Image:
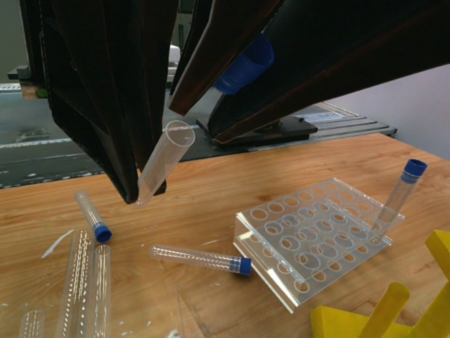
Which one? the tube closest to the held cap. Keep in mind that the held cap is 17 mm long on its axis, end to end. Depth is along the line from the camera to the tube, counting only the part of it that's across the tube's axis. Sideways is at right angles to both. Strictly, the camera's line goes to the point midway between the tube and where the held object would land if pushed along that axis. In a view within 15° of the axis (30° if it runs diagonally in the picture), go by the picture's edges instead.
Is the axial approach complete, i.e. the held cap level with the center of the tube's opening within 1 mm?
no
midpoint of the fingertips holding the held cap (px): x=199, y=129
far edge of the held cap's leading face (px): x=229, y=71
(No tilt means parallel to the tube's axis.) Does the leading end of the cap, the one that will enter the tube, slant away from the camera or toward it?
away
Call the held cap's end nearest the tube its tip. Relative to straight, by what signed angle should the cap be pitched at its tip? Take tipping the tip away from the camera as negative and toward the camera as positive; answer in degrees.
+8.8°
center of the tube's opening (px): x=180, y=133
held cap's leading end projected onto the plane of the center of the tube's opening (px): x=188, y=131
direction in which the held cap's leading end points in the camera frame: [-0.53, 0.26, 0.81]
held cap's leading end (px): x=222, y=81
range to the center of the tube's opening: 10.1 cm
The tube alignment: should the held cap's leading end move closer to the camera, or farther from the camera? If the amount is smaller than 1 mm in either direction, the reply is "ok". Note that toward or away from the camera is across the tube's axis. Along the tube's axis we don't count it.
closer
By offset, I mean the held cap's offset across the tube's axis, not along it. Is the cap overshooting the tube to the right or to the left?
right
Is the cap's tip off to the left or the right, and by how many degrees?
The left, 6.8°
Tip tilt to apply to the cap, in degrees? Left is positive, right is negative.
-6.8°
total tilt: 11.1°
